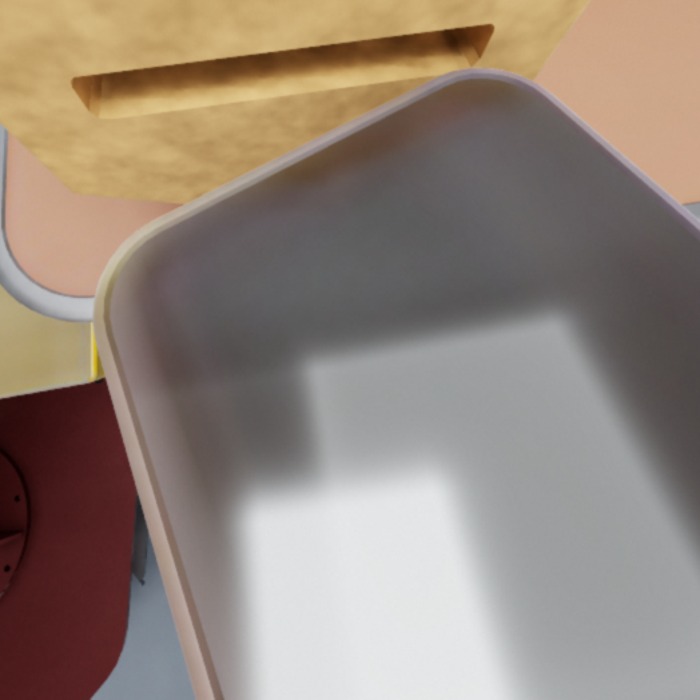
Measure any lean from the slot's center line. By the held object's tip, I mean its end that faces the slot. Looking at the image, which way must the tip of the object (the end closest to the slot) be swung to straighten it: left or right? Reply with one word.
right

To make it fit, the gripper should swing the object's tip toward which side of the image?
Right

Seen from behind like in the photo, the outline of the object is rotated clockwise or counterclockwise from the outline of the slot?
counterclockwise

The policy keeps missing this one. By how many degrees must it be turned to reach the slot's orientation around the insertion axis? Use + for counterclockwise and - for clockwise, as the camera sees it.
-4°

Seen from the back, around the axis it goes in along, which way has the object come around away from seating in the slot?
Counterclockwise
